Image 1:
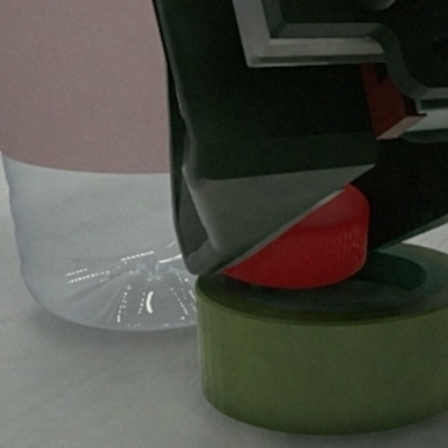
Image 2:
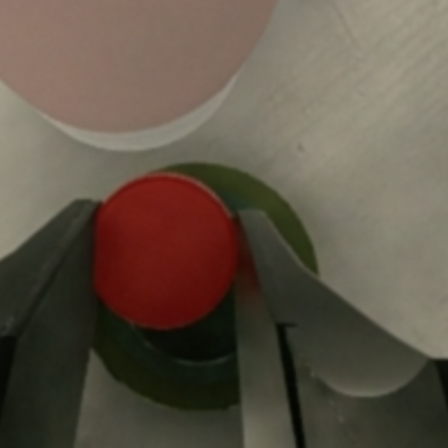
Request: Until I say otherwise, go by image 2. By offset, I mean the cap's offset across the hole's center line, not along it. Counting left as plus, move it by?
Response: -7 mm

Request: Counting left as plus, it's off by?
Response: 7 mm

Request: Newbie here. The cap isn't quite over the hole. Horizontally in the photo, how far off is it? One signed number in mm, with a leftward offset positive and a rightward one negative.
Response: +7 mm

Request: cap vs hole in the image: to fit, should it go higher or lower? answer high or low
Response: low

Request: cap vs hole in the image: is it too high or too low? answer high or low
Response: high

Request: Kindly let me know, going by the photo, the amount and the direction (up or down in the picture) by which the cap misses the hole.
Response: Up, 8 mm

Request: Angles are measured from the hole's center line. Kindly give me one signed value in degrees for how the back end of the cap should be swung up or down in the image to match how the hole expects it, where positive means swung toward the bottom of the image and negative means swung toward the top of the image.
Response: -12°

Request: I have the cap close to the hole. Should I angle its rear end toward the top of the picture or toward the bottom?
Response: Top

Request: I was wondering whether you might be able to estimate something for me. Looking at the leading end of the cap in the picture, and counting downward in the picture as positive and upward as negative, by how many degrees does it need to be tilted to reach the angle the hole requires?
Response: +12°
